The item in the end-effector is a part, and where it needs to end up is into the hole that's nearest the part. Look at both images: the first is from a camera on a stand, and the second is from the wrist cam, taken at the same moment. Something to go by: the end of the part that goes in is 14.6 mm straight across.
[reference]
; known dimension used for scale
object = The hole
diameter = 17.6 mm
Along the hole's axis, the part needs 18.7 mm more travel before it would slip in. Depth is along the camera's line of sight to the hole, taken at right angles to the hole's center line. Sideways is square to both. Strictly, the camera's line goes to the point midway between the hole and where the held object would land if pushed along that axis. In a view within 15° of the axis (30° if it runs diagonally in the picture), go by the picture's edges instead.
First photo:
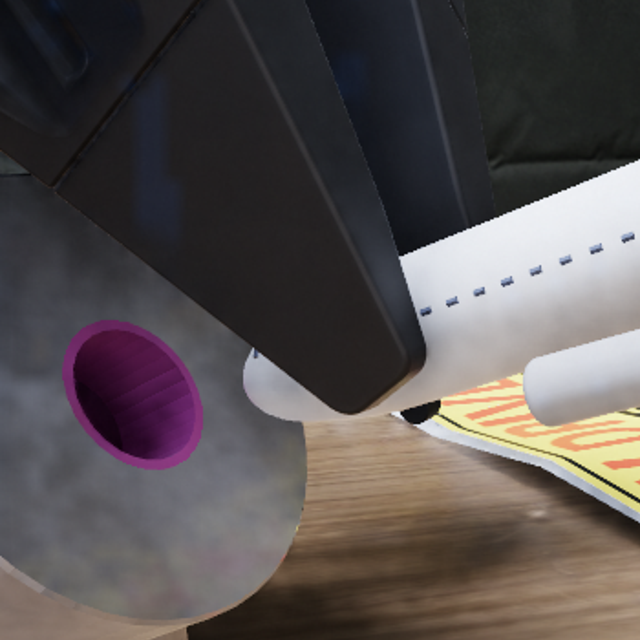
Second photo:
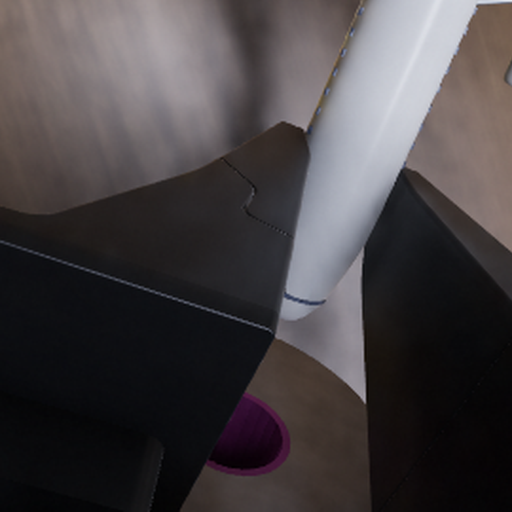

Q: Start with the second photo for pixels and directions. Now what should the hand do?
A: Tilt the part's tail end 6° closer to the camera, pivoting on its leading end. Move the part 0.0061 m closer to the camera. Then push it straight in.
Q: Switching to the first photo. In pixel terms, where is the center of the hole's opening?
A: (137, 394)
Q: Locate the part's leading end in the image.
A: (253, 388)
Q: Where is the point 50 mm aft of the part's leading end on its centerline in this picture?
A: (629, 260)
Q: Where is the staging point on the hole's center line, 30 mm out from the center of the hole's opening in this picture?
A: (310, 305)
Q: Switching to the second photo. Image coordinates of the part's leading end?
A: (279, 317)
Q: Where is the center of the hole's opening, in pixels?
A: (231, 428)
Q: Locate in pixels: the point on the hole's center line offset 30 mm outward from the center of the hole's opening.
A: (294, 275)
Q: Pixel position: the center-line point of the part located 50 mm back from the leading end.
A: (402, 29)
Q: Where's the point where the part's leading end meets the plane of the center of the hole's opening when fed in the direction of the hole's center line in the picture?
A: (242, 407)
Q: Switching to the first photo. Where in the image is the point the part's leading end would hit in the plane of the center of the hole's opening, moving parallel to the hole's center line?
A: (148, 439)
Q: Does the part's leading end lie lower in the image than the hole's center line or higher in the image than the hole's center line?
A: lower
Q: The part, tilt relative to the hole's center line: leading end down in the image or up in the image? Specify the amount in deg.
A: up, 5°
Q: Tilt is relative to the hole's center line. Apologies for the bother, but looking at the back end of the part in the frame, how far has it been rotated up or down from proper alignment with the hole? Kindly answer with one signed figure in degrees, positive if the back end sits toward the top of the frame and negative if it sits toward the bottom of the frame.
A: -5°
